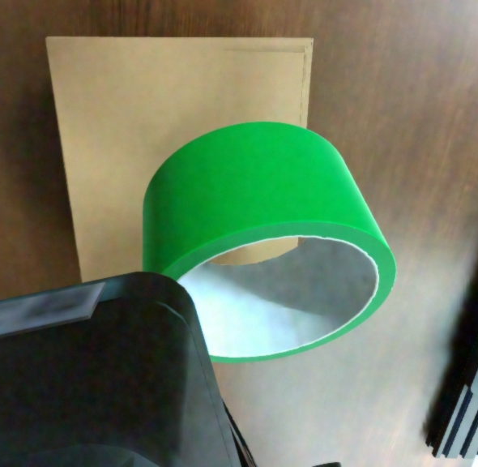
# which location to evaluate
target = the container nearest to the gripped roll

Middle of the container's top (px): (188, 219)
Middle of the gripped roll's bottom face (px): (248, 211)
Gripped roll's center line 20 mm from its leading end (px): (256, 246)
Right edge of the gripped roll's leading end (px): (347, 201)
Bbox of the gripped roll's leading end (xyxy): [143, 121, 348, 272]
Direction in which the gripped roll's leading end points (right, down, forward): [-0.14, -0.74, 0.65]
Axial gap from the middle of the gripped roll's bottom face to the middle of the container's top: 58.5 mm
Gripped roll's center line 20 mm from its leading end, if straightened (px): (253, 227)
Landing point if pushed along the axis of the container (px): (238, 179)
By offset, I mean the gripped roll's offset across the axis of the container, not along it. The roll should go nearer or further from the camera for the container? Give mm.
Further, 23.1 mm.
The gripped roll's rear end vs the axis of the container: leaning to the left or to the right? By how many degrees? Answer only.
5° right
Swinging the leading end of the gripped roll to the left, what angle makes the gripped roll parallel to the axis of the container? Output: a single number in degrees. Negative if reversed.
-5
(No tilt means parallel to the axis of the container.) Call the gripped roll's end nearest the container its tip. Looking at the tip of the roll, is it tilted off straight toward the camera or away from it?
Toward
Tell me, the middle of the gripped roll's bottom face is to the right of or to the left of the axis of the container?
Right
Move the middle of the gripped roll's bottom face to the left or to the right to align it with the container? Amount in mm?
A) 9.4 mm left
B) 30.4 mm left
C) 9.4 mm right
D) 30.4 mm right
B
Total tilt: 28°
